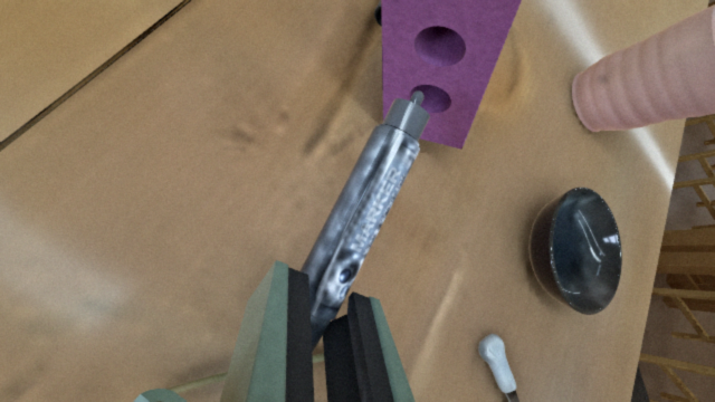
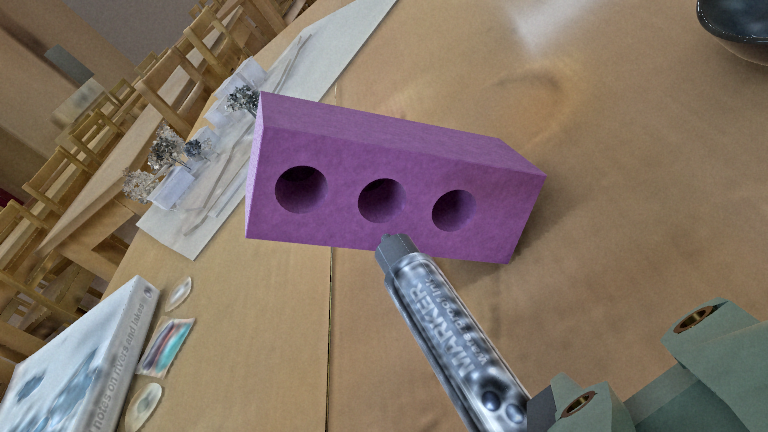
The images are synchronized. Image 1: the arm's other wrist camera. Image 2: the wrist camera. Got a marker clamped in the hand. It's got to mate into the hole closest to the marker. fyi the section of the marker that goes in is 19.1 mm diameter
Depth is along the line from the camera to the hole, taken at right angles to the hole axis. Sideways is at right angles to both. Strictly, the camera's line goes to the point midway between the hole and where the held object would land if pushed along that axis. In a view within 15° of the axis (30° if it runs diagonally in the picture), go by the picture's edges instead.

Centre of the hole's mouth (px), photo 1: (439,47)
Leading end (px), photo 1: (420,91)
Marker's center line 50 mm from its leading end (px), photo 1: (359,211)
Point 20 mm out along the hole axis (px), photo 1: (426,85)
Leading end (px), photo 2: (384,235)
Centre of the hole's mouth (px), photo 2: (382,201)
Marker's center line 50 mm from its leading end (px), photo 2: (454,344)
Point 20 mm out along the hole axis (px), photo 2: (394,224)
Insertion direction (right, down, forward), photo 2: [-0.24, -0.48, 0.85]
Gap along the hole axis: 28 mm
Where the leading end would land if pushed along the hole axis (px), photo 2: (368,201)
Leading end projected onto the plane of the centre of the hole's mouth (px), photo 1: (439,35)
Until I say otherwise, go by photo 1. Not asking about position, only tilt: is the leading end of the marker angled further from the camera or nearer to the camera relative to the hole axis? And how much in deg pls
Nearer, 16°
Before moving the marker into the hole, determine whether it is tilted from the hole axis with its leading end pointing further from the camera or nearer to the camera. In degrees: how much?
Nearer, 16°
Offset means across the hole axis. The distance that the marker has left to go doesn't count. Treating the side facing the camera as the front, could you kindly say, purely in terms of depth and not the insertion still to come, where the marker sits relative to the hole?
In front of it
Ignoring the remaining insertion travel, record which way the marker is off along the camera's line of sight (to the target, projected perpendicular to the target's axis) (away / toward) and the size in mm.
Toward, 6 mm
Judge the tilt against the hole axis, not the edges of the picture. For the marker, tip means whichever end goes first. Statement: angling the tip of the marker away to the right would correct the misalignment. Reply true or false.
false
